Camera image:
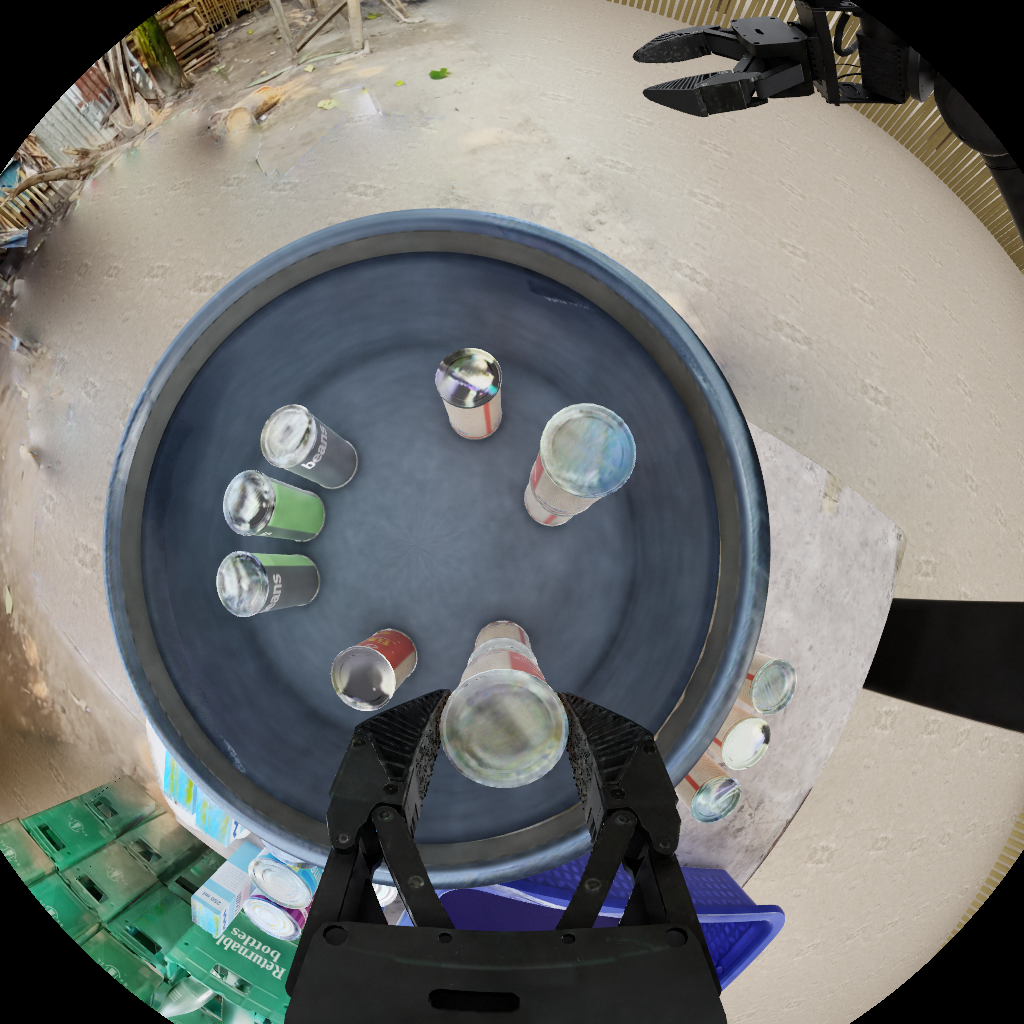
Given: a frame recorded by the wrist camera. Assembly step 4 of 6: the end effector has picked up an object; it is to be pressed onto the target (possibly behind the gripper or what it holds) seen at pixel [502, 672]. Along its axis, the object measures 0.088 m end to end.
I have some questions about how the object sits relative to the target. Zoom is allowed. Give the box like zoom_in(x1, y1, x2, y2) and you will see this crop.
zoom_in(390, 580, 600, 790)
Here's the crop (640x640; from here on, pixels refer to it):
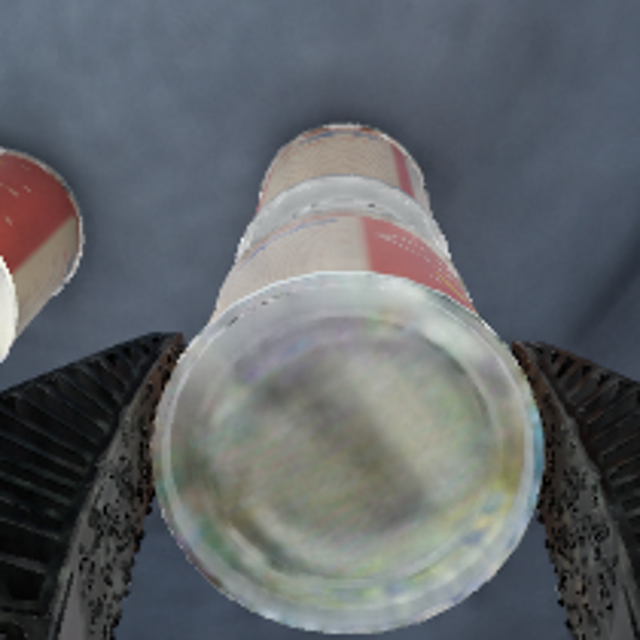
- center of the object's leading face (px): [343, 333]
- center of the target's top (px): [342, 280]
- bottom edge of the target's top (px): [343, 382]
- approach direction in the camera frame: [-0.02, 0.11, 0.99]
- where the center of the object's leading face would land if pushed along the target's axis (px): [344, 270]
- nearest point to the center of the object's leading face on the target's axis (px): [342, 345]
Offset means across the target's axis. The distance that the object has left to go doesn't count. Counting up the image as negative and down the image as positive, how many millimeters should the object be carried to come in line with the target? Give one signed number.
+2 mm
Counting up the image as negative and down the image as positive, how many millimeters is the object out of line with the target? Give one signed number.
-2 mm
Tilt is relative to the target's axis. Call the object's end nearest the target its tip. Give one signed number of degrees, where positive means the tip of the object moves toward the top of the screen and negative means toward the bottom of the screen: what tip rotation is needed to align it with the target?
6
